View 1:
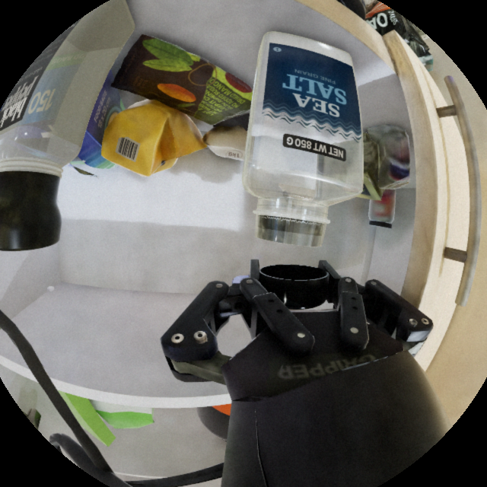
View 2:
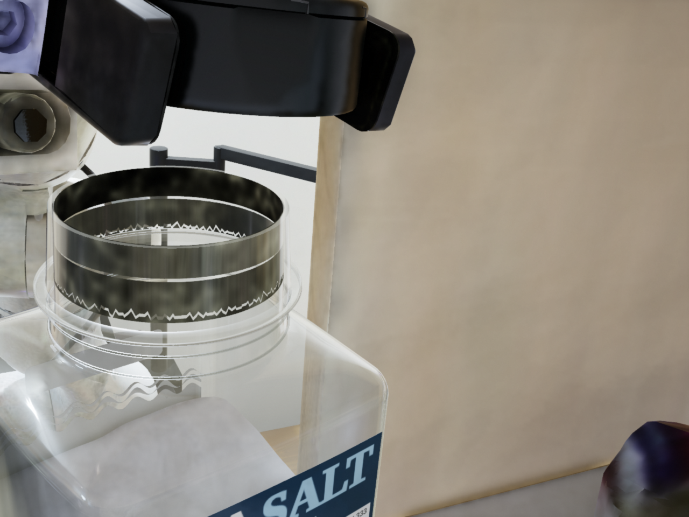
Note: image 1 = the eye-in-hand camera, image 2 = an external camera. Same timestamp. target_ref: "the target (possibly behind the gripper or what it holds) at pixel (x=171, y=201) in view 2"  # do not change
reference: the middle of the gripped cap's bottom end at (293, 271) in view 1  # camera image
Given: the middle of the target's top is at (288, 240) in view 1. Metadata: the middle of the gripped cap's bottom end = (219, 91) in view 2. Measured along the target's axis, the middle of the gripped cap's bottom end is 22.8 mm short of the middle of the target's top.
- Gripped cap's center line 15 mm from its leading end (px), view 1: (292, 289)
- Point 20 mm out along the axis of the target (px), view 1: (284, 267)
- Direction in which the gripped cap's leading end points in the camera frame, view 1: [0.02, -1.00, -0.08]
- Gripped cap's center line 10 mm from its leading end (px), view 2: (223, 40)
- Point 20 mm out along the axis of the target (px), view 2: (171, 105)
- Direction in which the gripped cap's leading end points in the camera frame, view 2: [-0.12, 0.95, 0.30]
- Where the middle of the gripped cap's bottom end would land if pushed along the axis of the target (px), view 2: (217, 199)
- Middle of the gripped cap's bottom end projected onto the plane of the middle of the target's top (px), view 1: (298, 241)
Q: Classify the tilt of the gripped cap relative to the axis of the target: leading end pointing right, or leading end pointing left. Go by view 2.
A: Left
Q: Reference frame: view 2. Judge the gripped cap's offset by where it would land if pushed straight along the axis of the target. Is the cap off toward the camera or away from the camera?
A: away from the camera
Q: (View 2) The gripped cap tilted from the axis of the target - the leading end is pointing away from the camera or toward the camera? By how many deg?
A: 5° toward
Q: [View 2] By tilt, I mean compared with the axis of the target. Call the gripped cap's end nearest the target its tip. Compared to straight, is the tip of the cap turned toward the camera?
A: Yes
